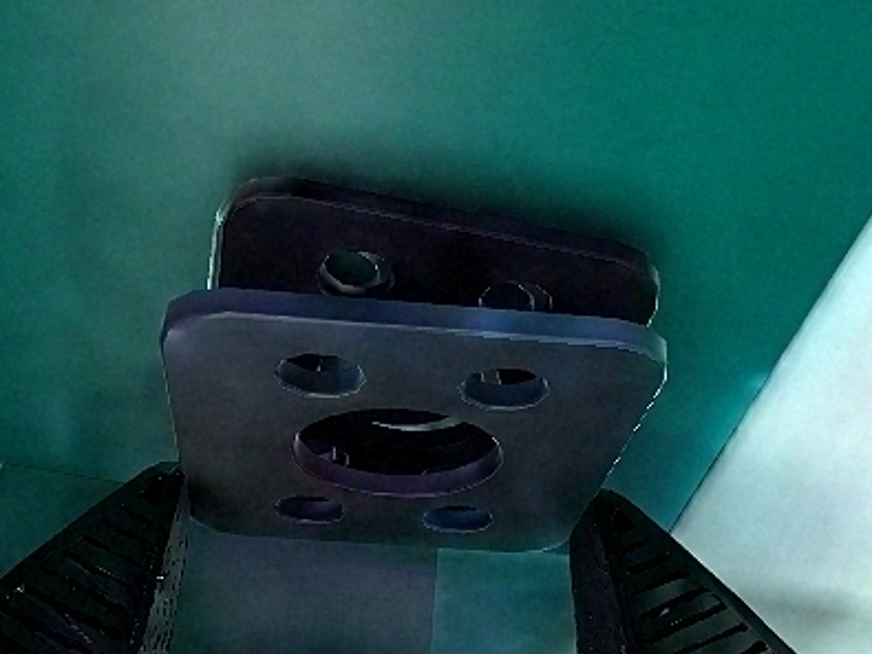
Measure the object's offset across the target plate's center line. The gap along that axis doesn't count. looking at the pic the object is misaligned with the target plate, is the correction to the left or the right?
to the right
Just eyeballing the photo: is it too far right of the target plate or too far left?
It's too far left.
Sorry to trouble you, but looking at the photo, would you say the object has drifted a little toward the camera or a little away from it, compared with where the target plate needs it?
toward
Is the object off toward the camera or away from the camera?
toward the camera
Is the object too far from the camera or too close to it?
Too close to the camera, by 7.1 mm.
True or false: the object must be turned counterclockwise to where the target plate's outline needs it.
False
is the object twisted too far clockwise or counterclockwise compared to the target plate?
counterclockwise
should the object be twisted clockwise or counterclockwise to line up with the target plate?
clockwise
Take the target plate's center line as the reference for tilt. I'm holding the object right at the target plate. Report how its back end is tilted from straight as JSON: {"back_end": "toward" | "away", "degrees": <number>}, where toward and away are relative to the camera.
{"back_end": "away", "degrees": 12}
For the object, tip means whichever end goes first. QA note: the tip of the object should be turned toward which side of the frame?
Right
